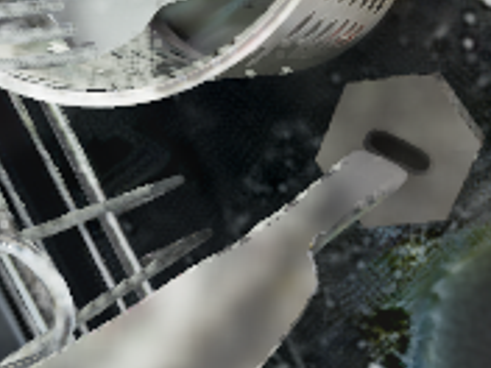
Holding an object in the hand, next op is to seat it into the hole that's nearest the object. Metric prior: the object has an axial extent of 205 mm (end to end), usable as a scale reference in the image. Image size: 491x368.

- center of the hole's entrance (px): (396, 152)
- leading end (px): (384, 162)
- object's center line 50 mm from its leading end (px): (352, 189)
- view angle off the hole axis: 10°
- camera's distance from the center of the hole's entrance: 26.2 cm

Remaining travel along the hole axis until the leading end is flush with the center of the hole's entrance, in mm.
Unclear when looking along the axis: probably 15 to 42 mm. A look from the side would settle it.
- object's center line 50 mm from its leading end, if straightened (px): (354, 187)
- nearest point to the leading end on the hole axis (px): (388, 159)

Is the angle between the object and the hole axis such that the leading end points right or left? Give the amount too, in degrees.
0°
